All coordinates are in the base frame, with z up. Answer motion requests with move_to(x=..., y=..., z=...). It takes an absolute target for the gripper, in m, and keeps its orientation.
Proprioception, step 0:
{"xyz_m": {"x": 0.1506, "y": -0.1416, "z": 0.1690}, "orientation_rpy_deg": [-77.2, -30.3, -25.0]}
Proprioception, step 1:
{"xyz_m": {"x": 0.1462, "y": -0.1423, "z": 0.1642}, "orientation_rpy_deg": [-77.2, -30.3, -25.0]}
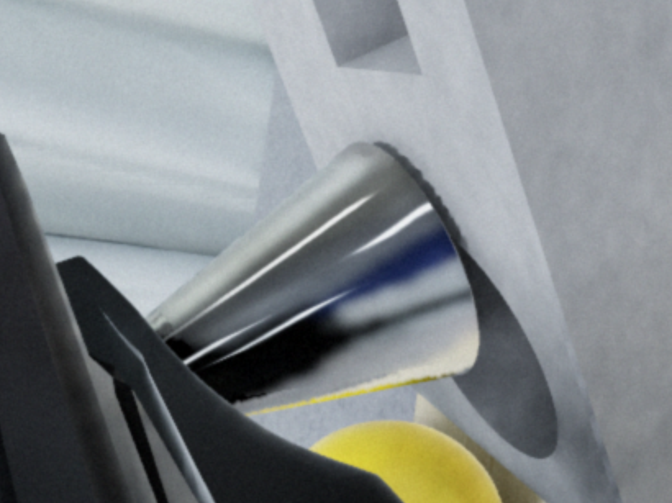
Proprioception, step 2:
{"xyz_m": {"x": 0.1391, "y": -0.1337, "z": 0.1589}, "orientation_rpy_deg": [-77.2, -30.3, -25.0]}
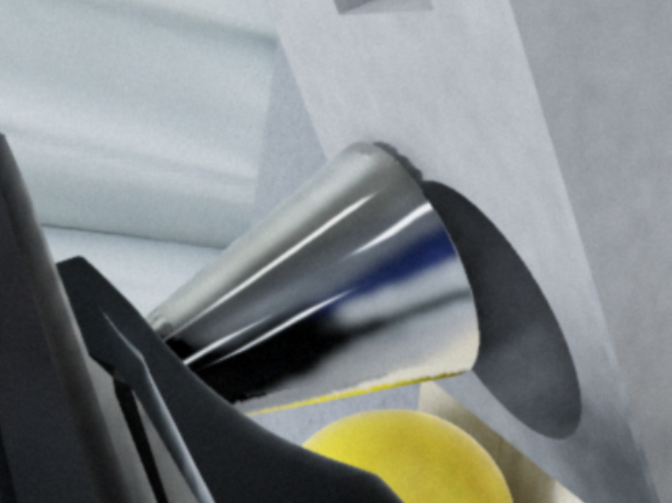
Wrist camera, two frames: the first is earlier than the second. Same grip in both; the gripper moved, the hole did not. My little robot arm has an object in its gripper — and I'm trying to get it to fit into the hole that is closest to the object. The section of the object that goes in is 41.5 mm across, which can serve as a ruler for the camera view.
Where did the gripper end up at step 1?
{"x": 0.1462, "y": -0.1423, "z": 0.1642}
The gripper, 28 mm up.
move_to(x=0.1391, y=-0.1337, z=0.1869)
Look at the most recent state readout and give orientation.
[-77.2, -30.3, -25.0]
